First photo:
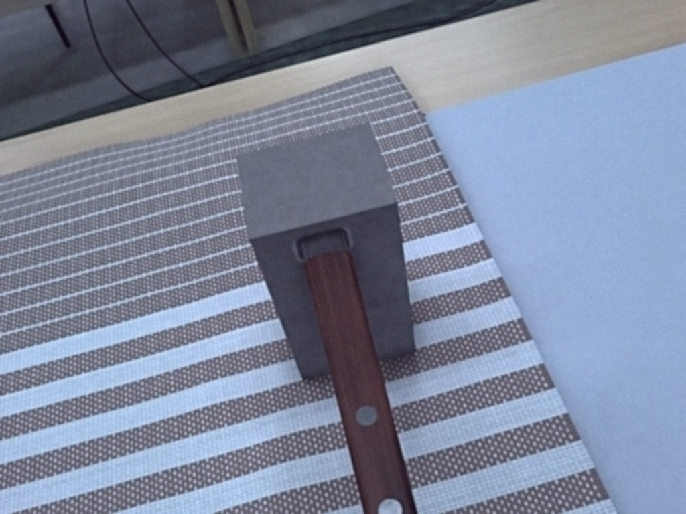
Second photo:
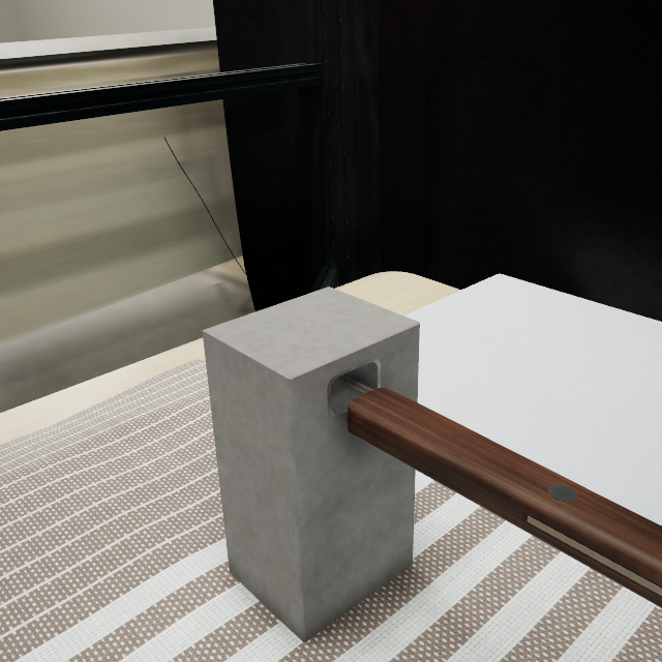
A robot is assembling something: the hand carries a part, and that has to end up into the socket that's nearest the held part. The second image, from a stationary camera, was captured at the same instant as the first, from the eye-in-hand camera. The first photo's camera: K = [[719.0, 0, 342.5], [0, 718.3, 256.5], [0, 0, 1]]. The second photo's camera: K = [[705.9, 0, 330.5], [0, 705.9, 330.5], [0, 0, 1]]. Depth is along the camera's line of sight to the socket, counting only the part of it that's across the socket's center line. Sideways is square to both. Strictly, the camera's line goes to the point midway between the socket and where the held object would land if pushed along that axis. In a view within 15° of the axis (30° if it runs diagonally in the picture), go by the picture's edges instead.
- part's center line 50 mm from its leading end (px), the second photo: (515, 488)
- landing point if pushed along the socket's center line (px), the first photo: (326, 253)
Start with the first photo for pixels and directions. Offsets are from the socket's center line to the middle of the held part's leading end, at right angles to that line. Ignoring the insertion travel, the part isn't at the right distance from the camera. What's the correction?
Bring it closer to the camera.
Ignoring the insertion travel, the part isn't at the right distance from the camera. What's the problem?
It's too far from the camera.
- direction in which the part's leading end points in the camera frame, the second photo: [-0.66, -0.30, 0.69]
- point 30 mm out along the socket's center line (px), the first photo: (340, 316)
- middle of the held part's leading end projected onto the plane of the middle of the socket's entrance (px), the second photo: (356, 402)
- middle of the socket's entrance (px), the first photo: (322, 244)
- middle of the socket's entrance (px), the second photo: (355, 387)
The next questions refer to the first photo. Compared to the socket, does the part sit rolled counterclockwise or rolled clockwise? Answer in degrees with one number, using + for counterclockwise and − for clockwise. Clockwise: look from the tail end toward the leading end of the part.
-1
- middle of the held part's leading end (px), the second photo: (363, 406)
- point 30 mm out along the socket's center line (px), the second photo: (438, 430)
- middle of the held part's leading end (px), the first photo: (327, 260)
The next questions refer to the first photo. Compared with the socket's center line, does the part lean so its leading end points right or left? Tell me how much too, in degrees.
0°
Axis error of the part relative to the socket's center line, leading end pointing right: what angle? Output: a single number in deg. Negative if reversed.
0
